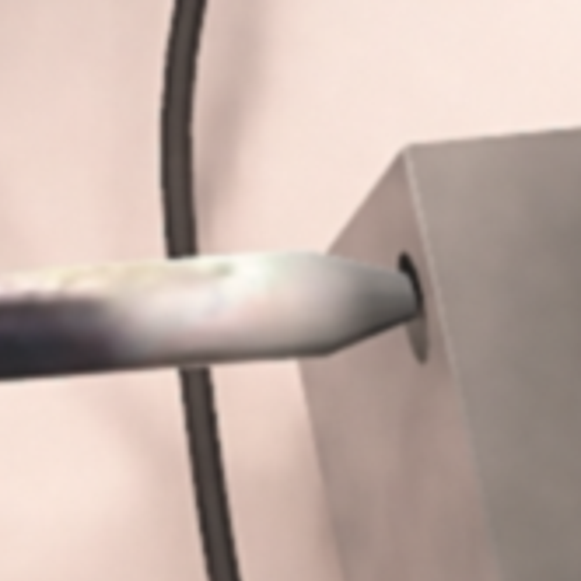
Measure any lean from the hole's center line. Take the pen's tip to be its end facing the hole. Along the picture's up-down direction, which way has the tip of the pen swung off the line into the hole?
Downward
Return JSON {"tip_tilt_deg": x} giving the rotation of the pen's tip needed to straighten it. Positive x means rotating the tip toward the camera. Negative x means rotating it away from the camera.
{"tip_tilt_deg": 6.8}
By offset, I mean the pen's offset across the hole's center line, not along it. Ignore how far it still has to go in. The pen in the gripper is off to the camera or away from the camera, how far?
To the camera, 6.4 mm.
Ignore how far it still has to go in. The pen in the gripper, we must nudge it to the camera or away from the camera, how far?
Away from the camera, 6.4 mm.
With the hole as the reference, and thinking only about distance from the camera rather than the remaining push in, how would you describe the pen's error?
Closer to the camera than the target
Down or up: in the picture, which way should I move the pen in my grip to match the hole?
down
